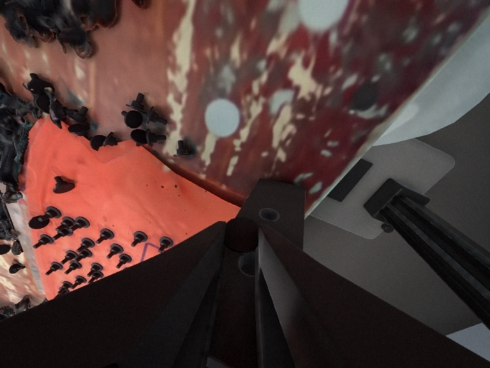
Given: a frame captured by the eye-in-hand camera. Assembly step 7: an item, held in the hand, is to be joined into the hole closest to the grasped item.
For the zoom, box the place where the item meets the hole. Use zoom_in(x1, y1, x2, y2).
zoom_in(200, 190, 310, 300)
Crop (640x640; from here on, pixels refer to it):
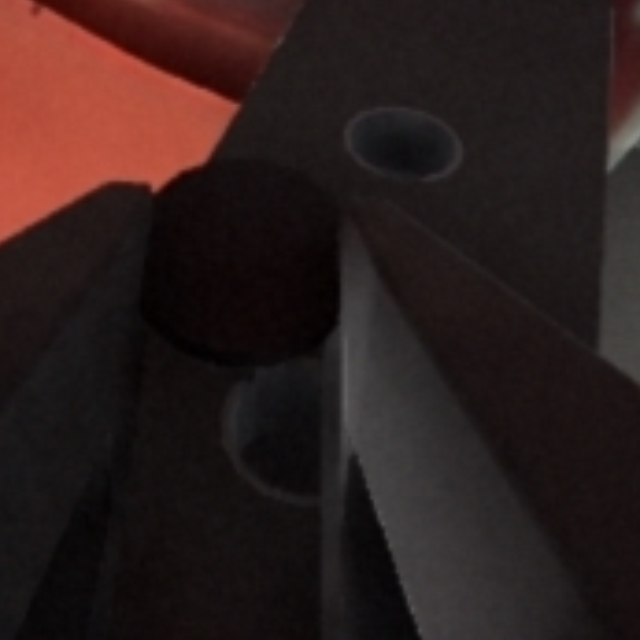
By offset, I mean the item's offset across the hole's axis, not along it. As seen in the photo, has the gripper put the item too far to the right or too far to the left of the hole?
It has put it too far to the left.
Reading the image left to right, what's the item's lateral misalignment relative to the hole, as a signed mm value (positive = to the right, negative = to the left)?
-5.6 mm
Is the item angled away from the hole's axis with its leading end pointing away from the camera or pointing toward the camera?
away
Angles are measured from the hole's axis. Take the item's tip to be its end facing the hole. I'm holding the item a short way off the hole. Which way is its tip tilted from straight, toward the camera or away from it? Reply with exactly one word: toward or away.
away
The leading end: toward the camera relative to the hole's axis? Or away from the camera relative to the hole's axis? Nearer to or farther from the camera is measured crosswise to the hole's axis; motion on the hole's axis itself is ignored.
toward
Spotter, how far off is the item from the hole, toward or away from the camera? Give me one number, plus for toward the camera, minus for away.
+1.8 mm
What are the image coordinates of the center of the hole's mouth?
[305, 425]
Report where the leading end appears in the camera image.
[234, 357]
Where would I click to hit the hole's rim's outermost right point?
[381, 435]
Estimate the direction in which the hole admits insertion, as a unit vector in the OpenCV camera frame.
[-0.07, 0.88, 0.47]
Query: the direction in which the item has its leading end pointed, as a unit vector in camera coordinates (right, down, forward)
[-0.07, 0.77, 0.64]
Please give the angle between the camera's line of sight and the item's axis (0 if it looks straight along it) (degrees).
29
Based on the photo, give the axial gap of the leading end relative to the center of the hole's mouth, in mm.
8.3
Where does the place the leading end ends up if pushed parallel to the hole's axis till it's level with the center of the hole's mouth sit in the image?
[227, 436]
